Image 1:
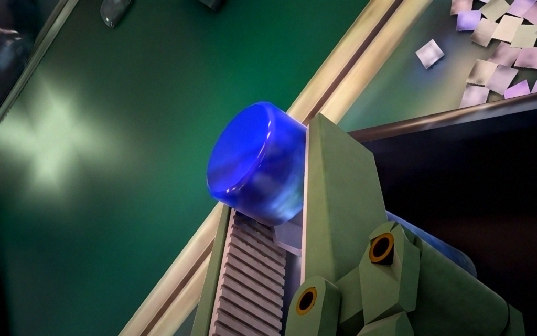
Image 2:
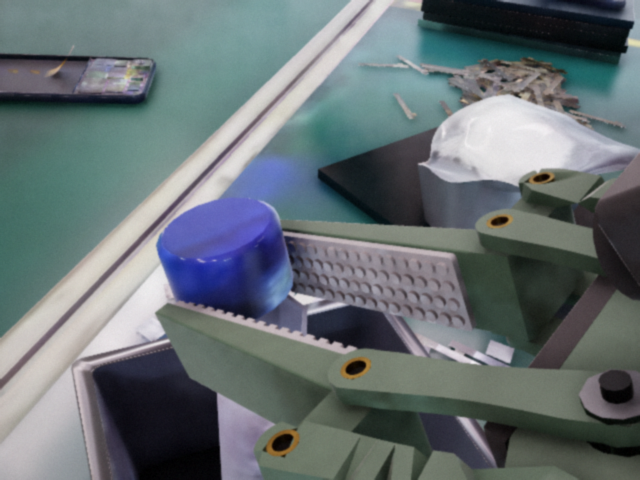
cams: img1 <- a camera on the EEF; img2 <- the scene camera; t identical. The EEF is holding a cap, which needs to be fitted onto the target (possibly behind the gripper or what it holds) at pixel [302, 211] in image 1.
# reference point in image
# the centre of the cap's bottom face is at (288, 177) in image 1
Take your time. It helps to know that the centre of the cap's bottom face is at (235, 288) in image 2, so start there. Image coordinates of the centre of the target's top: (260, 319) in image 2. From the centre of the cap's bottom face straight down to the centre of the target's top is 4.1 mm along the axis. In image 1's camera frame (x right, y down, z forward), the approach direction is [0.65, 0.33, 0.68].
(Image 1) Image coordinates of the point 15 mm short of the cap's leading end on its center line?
(253, 157)

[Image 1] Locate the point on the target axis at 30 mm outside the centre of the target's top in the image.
(237, 181)

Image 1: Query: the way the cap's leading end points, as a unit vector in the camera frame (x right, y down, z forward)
[0.75, 0.44, 0.49]

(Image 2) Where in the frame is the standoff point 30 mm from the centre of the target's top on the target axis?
(259, 234)

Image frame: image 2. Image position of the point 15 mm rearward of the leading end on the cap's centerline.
(222, 245)

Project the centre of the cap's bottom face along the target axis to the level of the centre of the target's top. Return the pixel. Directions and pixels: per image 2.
(235, 299)

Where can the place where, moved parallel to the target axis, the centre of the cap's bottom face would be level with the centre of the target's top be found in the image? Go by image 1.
(295, 181)

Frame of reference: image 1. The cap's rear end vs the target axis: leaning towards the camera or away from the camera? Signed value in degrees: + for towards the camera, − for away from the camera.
-13

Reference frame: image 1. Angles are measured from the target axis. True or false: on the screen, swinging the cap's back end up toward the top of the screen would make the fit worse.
True

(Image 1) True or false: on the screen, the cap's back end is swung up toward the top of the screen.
True

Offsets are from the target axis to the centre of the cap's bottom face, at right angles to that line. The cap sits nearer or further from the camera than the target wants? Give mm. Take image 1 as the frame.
Further, 8.1 mm.

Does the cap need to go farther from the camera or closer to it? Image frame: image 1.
Closer to the camera, by 8.1 mm.

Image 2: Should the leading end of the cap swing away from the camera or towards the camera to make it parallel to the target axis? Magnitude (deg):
5° away

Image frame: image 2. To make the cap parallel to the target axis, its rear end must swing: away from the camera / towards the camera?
Towards

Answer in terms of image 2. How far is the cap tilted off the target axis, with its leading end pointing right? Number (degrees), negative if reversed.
13
